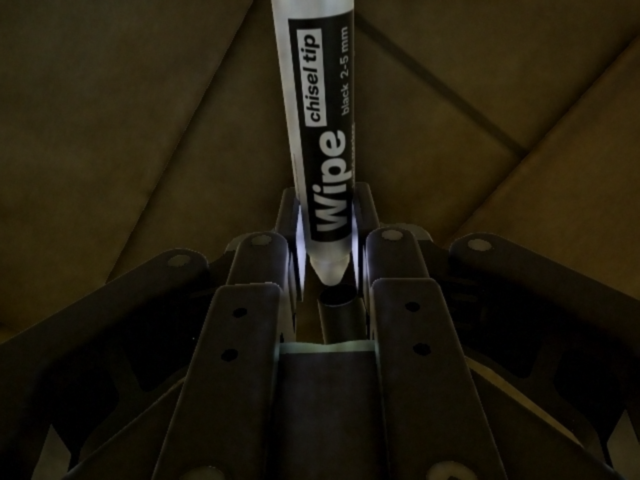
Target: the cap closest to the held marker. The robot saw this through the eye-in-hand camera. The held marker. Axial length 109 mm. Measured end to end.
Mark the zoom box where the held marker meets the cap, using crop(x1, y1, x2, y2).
crop(210, 180, 410, 380)
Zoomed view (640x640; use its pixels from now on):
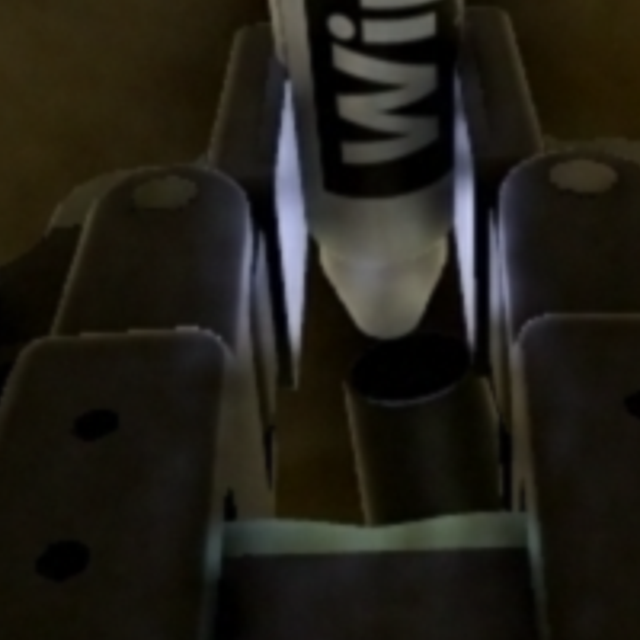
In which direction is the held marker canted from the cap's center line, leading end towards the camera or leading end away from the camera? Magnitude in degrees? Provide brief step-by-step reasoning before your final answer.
If it were straight, the held marker would be seen about 62° from end-on
It's seen about 43° from end-on
Its rear end leans 62 - 43 = 19° towards the camera, so its leading end points away from the camera
=> 19° away
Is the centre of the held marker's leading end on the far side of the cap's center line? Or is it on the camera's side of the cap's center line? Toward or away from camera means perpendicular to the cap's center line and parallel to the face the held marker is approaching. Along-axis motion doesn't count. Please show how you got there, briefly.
Leading end at x=387, y=313, cap at x=410, y=366
Gap along the axis ≈ 5.0 mm
Pushed straight in, it lands at x=395, y=349
Its miss has a component of 20.0 px away from the camera
Scale that way ≈ 4.26 px/mm
Offset = 20.0 / 4.26 = 4.7 mm
=> Far side
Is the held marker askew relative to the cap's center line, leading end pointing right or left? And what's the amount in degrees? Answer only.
6° left
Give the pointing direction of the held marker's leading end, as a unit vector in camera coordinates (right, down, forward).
[0.06, 0.75, 0.65]
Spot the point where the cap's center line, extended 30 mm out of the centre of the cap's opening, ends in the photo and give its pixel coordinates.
x=358, y=133
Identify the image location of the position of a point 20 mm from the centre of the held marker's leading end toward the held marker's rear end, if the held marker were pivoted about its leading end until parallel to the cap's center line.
x=352, y=162
